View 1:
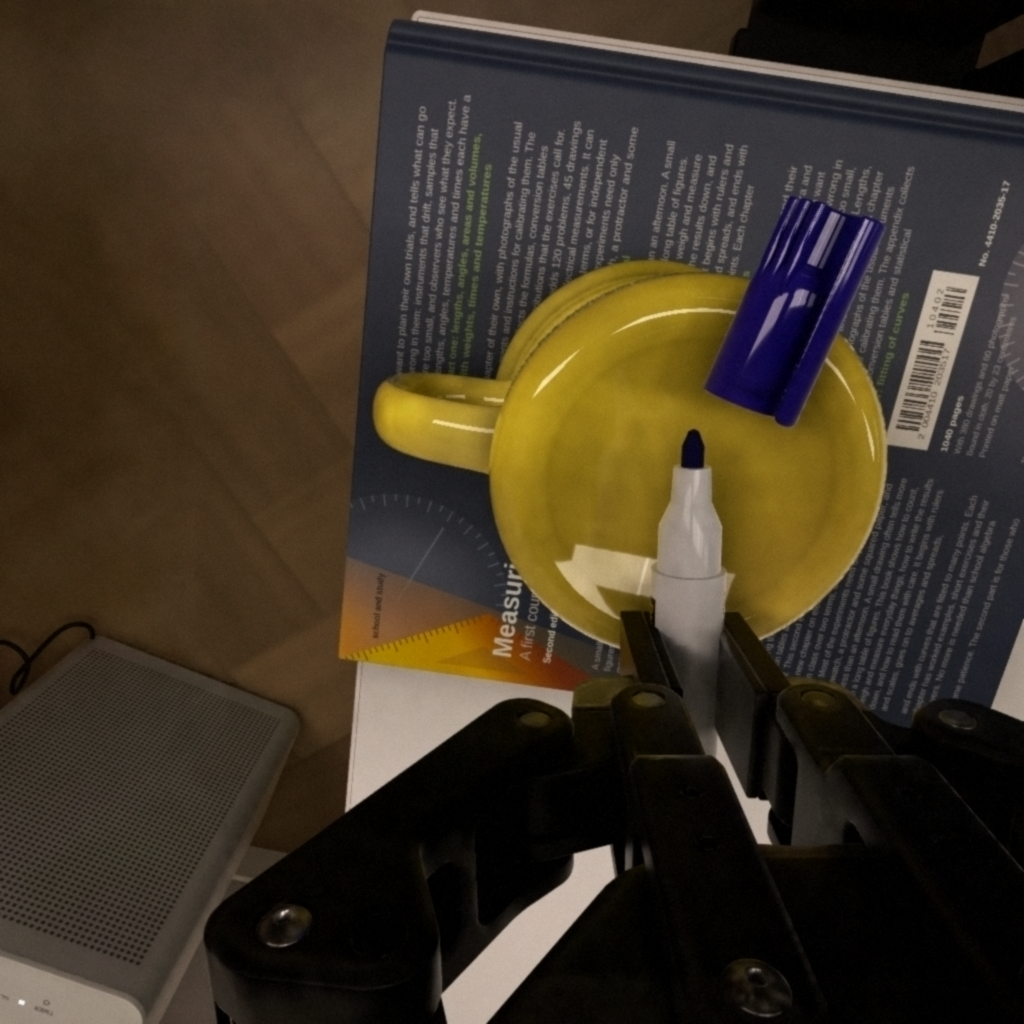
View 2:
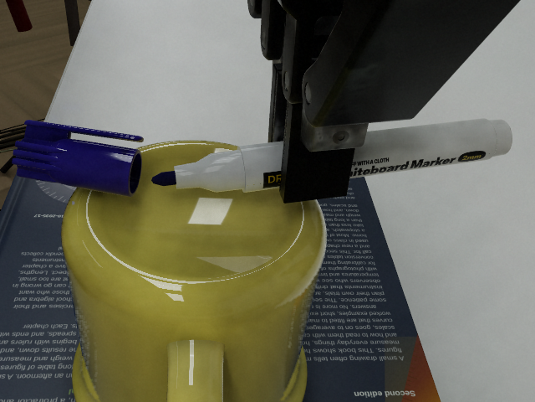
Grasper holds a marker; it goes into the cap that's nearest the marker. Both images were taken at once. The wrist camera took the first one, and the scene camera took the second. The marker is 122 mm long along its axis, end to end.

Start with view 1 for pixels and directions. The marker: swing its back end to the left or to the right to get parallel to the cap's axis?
left

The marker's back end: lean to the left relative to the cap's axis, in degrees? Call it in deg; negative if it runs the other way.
-21.1

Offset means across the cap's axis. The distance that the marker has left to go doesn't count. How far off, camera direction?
5.9 mm too close to the camera.

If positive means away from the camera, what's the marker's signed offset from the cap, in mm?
-5.9 mm

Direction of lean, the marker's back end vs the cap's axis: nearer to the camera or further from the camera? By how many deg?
nearer, 0.3 deg

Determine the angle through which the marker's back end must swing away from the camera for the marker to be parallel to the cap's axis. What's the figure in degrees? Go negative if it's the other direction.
0.3

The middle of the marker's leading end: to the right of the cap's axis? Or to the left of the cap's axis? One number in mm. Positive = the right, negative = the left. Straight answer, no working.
-6.0

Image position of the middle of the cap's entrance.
(739, 402)

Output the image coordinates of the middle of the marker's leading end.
(693, 428)

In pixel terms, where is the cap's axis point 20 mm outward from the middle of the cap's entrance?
(698, 493)

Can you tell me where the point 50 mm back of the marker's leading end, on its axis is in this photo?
(684, 667)

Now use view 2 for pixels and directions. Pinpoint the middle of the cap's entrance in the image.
(135, 173)

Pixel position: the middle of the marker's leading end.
(151, 180)

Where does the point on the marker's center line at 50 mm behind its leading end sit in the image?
(305, 161)

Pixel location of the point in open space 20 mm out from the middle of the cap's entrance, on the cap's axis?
(196, 183)

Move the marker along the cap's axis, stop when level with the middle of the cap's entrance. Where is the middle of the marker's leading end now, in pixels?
(128, 176)

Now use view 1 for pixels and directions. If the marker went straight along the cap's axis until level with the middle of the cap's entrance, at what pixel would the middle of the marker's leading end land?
(709, 393)
